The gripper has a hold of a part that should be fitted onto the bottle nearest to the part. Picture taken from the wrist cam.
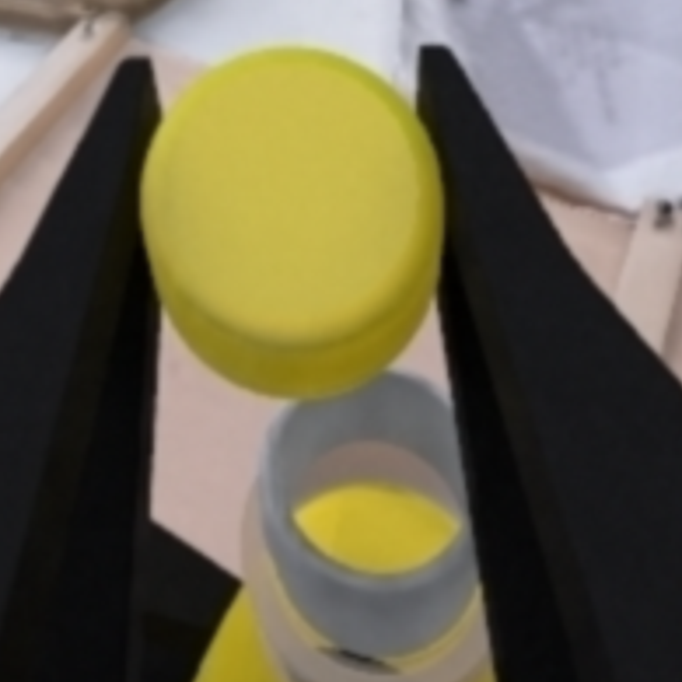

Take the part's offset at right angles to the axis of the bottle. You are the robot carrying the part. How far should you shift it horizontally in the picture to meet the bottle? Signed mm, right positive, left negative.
+7.6 mm
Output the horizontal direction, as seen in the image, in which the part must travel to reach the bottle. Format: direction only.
right
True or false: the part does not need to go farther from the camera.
True
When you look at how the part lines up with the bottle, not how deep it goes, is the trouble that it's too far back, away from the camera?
Yes
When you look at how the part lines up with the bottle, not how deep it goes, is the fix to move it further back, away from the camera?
No
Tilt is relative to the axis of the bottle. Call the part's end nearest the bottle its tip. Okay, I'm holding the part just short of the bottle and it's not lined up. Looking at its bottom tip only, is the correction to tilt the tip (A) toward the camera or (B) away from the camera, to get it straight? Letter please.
A
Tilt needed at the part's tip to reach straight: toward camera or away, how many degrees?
Toward, 21.3°
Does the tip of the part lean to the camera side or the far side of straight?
It leans to the far side, by 21.3°.
